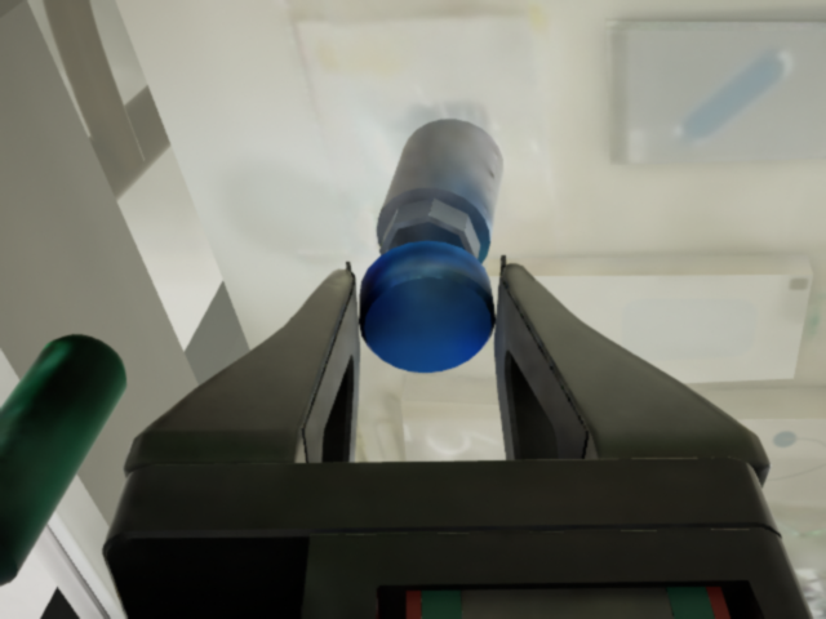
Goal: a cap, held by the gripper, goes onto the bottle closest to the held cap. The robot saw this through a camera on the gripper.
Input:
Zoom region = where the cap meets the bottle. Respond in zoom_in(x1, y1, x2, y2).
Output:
zoom_in(300, 110, 550, 360)
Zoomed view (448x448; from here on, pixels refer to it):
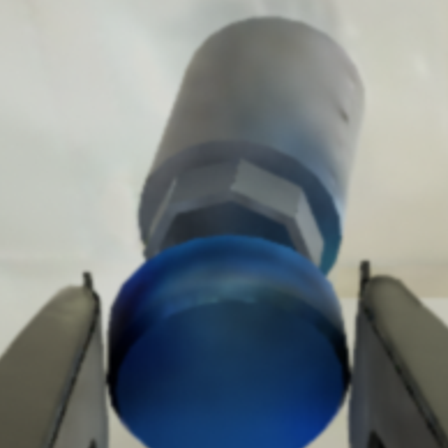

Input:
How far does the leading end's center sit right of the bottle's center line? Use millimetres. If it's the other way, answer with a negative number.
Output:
1.5

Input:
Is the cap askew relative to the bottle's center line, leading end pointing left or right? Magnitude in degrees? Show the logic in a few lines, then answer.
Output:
Leading end at [225, 330]
10 mm back along its center line: [229, 390]
If it were straight, that would be at [210, 389]
The difference has a component of 19.6 px right
At about 9.5 px/mm, that's 19.6 / 9.5 = 2.1 mm
Its tail end leans asin(2.1 / 10) = 12° that way, so its leading end points left
Answer: 12 deg left

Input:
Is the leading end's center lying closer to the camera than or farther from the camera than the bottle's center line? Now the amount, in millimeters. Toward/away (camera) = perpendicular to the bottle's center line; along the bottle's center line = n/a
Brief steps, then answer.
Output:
Leading end at [225, 330], bottle at [229, 264]
Gap along the axis ≈ 14.6 mm
Pushed straight on, it lands at [245, 253]
Its miss has a component of 13.9 px closer to the camera
Scale that way ≈ 6.82 px/mm
Offset = 13.9 / 6.82 = 2.0 mm
Answer: 2.0 mm closer
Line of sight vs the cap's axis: 39 deg
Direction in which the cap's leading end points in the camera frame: [-0.04, -0.64, 0.76]
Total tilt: 12 deg
